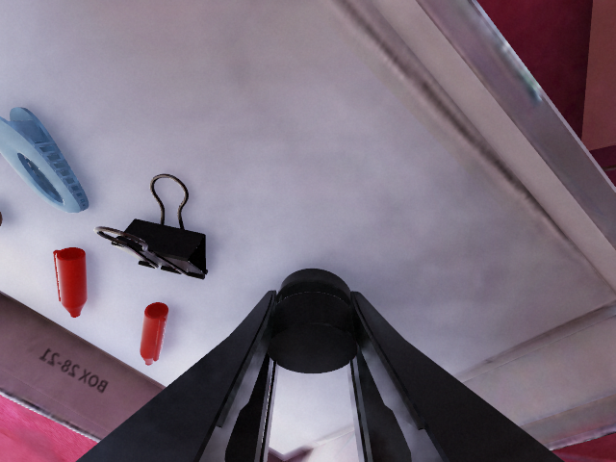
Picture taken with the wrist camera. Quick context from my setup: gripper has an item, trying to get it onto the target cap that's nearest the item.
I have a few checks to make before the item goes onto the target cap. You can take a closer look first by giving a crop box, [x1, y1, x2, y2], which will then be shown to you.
[240, 250, 390, 400]
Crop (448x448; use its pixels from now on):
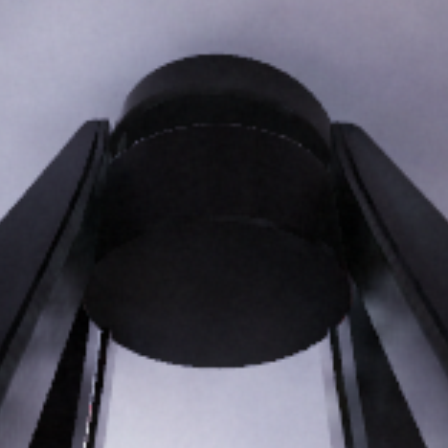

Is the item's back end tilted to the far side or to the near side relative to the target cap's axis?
Far side

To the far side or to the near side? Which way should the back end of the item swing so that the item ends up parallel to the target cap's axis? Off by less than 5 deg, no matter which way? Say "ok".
Near side

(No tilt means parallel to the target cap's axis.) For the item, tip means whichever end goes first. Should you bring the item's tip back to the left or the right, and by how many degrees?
The right, 8°

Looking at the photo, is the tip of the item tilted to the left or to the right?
To the left.

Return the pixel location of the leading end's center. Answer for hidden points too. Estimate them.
[216, 205]

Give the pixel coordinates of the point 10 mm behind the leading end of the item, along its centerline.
[217, 278]

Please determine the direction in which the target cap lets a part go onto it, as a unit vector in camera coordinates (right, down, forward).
[0.13, -0.43, 0.89]

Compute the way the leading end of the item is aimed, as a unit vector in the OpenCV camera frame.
[0.00, -0.56, 0.83]

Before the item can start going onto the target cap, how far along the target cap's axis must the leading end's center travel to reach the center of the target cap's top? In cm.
0.4 cm

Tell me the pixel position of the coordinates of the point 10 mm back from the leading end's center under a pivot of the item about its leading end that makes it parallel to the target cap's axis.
[206, 269]

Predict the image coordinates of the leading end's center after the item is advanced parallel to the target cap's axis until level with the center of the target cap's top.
[219, 183]
